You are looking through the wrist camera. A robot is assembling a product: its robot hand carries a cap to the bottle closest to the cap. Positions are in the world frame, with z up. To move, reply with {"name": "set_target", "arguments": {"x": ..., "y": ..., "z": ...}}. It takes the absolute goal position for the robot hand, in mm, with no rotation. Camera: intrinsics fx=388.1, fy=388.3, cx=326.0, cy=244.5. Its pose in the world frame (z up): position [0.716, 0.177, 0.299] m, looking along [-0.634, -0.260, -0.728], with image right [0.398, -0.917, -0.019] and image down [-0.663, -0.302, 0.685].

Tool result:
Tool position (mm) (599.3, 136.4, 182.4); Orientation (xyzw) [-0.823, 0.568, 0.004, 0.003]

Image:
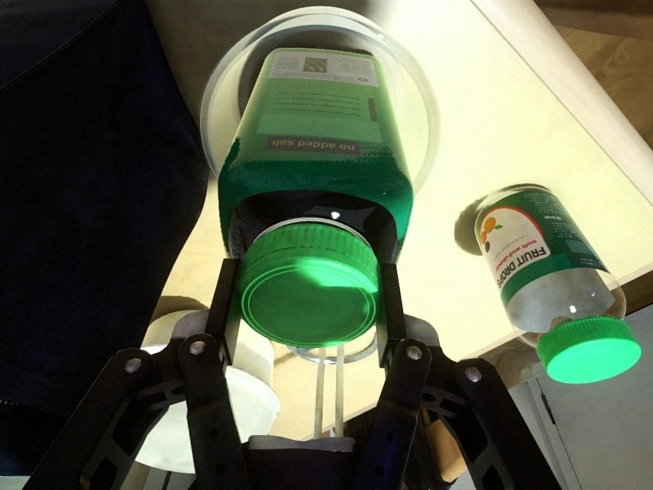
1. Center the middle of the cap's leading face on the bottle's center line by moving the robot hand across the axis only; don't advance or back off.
{"name": "set_target", "arguments": {"x": 600.3, "y": 136.7, "z": 182.4}}
